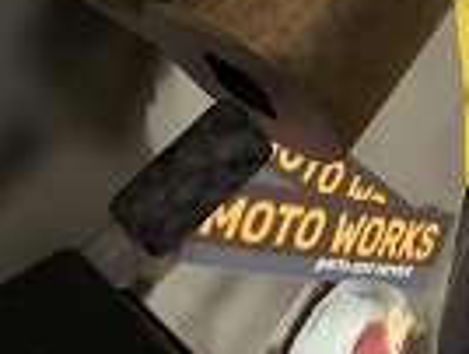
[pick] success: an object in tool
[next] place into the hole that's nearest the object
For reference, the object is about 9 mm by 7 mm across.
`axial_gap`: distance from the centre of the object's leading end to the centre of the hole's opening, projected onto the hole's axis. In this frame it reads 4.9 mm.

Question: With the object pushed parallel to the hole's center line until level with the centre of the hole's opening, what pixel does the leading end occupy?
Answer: (277, 89)

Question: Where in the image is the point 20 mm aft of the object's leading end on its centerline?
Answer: (129, 236)

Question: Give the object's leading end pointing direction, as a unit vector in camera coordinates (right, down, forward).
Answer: [0.73, -0.67, 0.11]

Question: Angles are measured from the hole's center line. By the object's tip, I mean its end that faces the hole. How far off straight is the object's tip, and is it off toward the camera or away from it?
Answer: 8°, toward the camera

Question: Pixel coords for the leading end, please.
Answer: (253, 121)

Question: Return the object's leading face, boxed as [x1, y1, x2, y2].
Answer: [223, 88, 282, 153]

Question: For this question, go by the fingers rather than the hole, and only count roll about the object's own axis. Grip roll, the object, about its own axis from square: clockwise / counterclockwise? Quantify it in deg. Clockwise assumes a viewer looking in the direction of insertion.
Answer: Clockwise, 7 degrees

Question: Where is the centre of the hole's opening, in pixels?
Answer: (240, 86)

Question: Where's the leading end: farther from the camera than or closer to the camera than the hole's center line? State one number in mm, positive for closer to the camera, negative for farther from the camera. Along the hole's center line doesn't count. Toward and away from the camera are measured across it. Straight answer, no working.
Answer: 9.6

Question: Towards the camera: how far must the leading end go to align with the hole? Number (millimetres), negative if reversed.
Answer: -9.6
